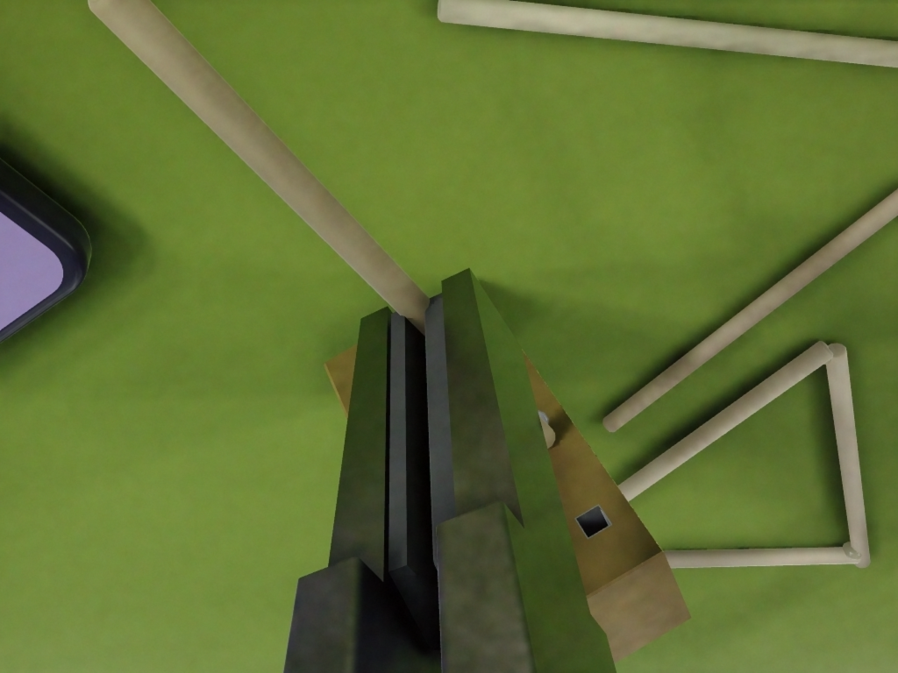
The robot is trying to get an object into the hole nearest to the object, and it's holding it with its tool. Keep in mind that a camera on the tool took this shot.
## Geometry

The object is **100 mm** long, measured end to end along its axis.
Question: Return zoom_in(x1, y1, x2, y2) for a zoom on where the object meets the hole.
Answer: zoom_in(500, 380, 610, 490)
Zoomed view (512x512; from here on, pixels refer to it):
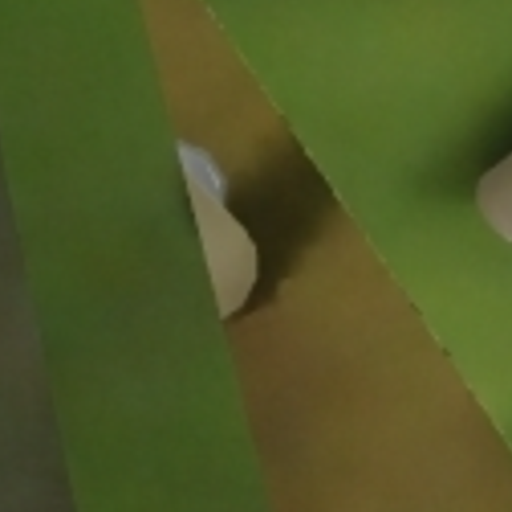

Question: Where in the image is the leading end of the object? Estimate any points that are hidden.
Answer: (207, 276)

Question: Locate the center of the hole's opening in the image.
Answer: (144, 208)

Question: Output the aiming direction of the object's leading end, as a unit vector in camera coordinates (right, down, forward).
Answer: [0.44, 0.46, 0.77]

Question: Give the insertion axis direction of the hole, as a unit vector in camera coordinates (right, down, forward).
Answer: [0.36, 0.64, 0.68]

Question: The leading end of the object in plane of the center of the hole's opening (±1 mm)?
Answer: Yes

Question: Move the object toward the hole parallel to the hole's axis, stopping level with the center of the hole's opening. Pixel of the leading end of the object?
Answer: (213, 287)

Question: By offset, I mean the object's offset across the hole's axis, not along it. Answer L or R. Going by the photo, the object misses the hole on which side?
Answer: R

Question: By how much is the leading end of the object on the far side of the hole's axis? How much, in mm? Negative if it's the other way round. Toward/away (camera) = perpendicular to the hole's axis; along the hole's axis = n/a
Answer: -4.7

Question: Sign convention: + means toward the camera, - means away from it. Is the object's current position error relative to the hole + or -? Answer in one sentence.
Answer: The error is +.

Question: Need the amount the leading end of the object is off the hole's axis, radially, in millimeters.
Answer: 4.8
